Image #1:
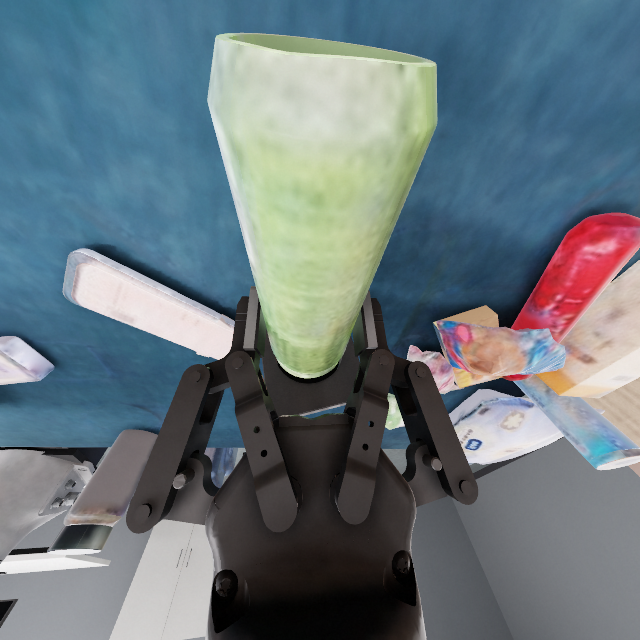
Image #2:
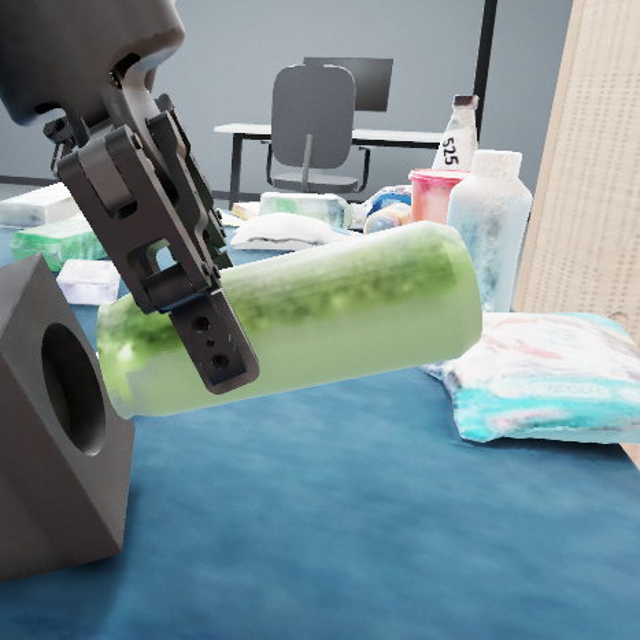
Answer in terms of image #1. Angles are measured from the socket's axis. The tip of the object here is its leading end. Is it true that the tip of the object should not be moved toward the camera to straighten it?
Yes
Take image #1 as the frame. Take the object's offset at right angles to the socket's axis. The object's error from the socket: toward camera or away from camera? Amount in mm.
Toward camera, 6.1 mm.
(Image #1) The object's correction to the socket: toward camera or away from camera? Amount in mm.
Away from camera, 6.1 mm.
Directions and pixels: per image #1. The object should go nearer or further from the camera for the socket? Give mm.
Further, 6.1 mm.
